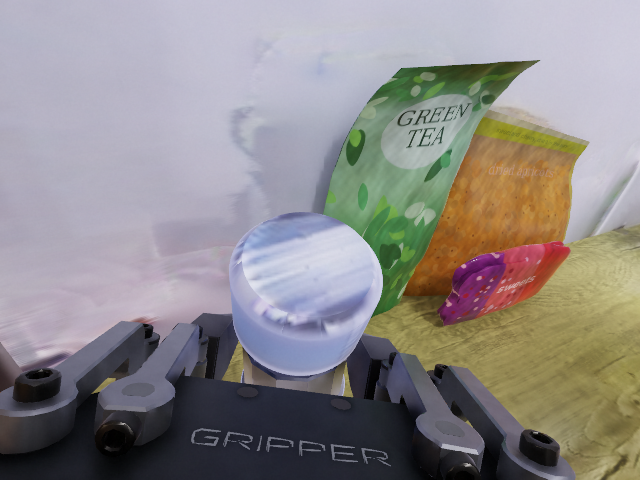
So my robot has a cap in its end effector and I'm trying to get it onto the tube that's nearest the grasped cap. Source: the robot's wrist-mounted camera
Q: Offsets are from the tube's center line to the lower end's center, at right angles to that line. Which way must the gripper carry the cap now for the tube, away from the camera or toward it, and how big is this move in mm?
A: Away from the camera, 2.2 mm.
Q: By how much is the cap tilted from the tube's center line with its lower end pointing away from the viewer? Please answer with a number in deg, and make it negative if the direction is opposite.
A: 13.1
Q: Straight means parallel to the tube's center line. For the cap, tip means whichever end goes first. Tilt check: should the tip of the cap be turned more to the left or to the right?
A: right
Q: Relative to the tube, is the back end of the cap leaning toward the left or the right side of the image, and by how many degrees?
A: Toward the right side, 3.6 degrees
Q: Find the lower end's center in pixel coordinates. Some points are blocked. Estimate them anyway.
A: (298, 312)
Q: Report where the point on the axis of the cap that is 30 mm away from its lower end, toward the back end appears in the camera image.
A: (308, 267)
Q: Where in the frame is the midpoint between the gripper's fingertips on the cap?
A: (295, 323)
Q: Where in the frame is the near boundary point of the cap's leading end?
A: (293, 377)
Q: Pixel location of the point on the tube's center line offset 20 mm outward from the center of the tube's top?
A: (299, 300)
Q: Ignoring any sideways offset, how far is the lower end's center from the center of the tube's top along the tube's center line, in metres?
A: 0.0153 m
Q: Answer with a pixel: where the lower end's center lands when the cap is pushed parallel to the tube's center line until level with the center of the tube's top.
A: (297, 338)
